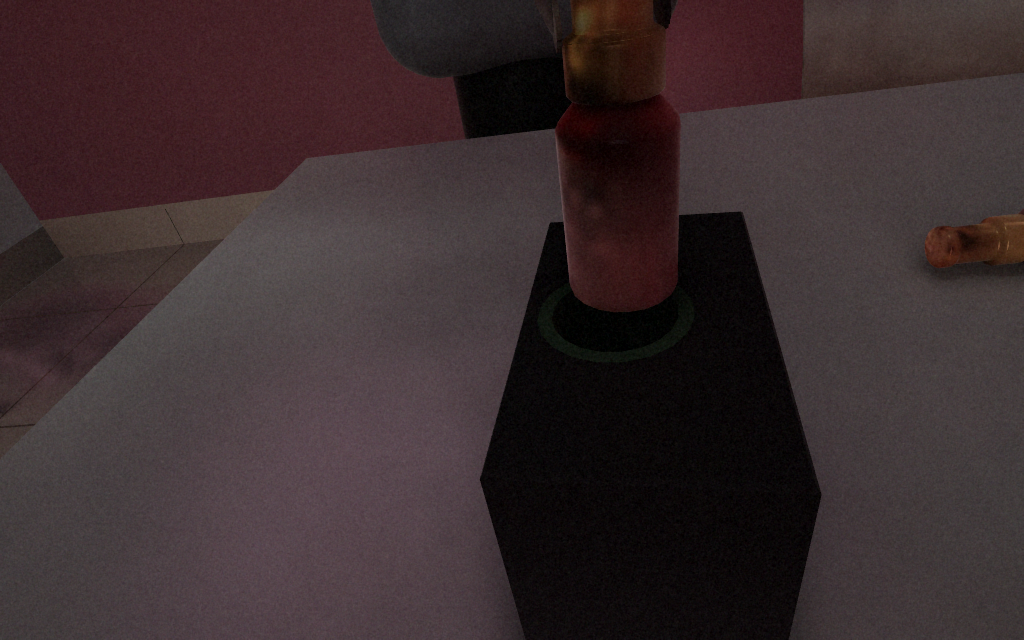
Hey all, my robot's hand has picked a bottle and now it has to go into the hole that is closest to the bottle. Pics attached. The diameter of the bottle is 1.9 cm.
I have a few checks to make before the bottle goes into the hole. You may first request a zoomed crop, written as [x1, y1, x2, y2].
[390, 60, 880, 550]
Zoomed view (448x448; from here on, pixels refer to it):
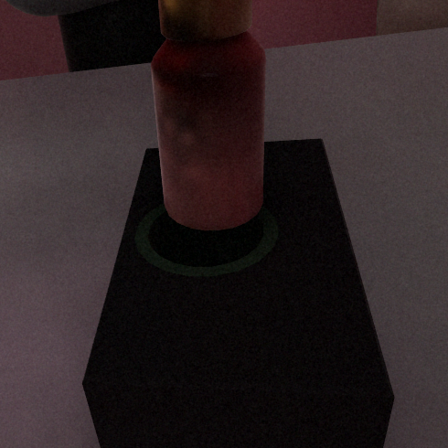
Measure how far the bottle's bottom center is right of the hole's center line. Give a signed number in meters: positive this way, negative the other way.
0.0019
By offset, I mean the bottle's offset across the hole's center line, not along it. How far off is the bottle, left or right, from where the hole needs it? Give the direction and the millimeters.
1.9 mm right
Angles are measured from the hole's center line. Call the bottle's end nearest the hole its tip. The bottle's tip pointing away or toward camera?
toward
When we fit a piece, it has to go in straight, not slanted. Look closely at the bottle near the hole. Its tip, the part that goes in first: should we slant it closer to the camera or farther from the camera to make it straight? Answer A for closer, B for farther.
B
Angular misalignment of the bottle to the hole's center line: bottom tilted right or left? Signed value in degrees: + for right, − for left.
-1
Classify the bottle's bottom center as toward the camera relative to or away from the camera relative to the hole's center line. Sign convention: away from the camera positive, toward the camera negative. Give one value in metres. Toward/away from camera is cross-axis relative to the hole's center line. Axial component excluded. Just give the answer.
0.0042
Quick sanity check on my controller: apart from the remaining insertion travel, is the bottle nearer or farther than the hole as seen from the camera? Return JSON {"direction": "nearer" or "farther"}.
{"direction": "farther"}
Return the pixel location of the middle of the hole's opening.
(204, 230)
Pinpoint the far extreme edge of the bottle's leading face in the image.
(211, 186)
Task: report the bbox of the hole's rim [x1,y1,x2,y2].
[148, 199, 263, 266]
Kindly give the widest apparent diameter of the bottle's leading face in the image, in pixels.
95 px
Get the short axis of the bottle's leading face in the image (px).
49 px
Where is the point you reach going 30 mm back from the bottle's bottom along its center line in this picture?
(207, 57)
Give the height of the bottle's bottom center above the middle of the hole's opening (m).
0.0019 m
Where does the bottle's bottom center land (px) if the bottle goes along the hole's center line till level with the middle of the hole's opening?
(213, 217)
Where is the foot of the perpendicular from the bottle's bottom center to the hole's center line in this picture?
(204, 222)
